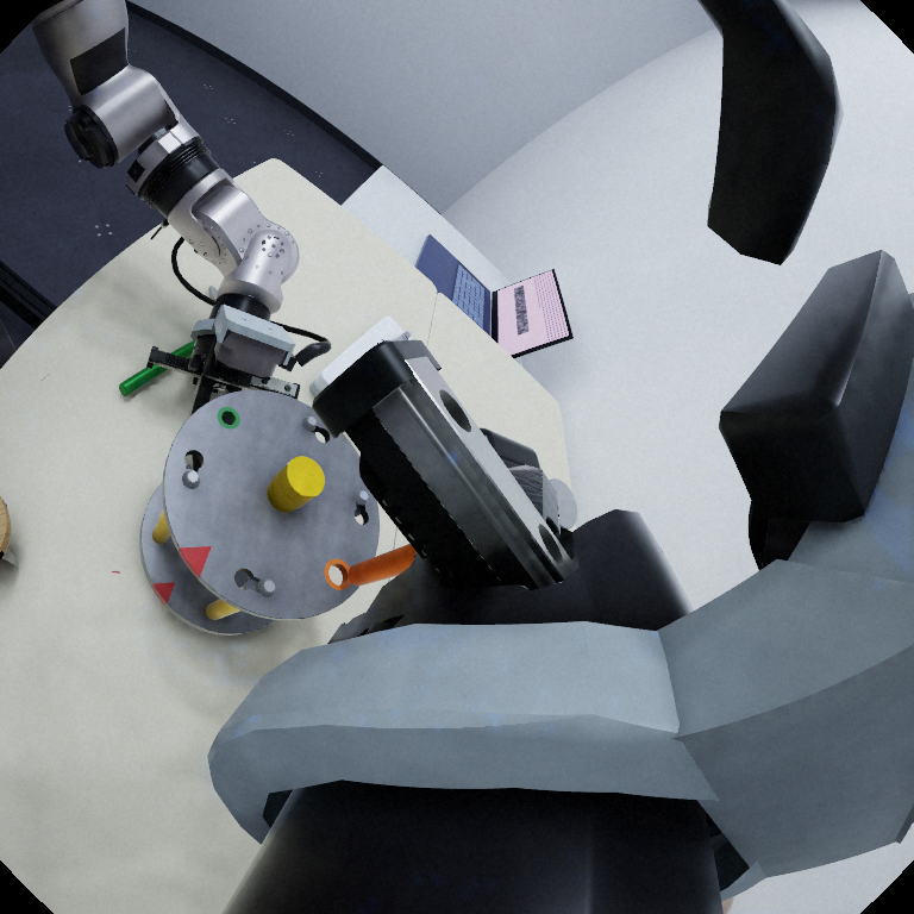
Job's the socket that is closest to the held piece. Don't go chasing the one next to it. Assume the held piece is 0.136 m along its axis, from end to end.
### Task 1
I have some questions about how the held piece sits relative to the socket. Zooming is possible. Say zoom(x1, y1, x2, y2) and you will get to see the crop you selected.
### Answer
zoom(280, 520, 400, 640)
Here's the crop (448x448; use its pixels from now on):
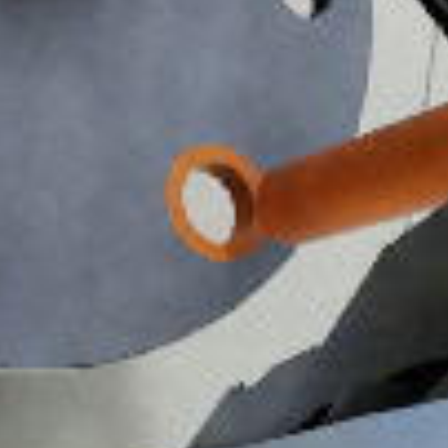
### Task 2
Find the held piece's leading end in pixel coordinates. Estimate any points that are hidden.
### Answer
(280, 208)
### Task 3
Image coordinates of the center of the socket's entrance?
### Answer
(219, 202)
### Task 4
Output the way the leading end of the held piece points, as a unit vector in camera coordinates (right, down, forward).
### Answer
[-0.64, 0.37, 0.68]
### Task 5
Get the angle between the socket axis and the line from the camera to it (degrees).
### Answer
34
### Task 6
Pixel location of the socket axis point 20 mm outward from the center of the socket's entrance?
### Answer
(292, 172)
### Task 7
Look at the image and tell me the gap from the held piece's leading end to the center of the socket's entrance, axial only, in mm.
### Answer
11.2
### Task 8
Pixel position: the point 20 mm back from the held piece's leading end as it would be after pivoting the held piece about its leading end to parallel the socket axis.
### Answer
(361, 177)
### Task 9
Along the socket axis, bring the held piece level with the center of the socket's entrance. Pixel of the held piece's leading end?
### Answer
(240, 223)
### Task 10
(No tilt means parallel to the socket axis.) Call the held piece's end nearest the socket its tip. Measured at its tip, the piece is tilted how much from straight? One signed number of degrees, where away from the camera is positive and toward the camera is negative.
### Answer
+8°
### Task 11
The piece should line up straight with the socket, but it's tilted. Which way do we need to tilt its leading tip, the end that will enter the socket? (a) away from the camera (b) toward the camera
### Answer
b
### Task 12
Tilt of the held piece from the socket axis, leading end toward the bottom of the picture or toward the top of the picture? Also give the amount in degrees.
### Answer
1° up
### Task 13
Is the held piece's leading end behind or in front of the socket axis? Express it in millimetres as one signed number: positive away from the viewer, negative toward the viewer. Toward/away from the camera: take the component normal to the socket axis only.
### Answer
2.1
